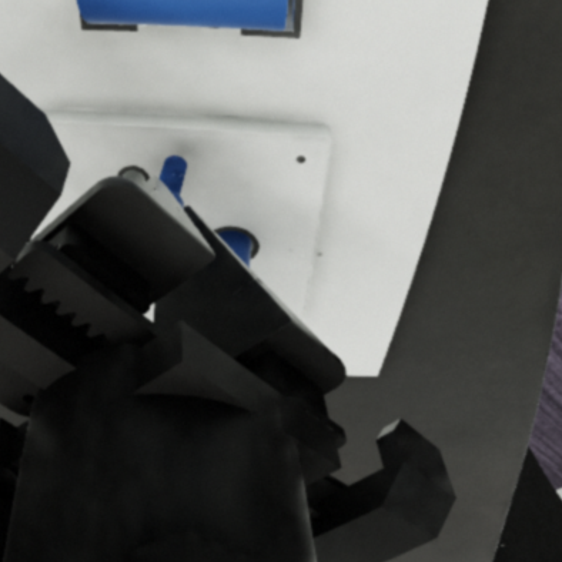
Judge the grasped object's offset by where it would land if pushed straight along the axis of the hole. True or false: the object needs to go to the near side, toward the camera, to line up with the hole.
False
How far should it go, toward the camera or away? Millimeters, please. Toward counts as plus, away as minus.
-17.2 mm
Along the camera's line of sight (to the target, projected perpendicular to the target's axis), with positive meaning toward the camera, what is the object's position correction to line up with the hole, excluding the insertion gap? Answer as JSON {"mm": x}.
{"mm": -17.2}
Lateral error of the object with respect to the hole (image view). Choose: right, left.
Right
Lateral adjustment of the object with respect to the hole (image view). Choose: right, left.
Left
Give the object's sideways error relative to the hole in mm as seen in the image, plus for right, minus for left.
+13.3 mm
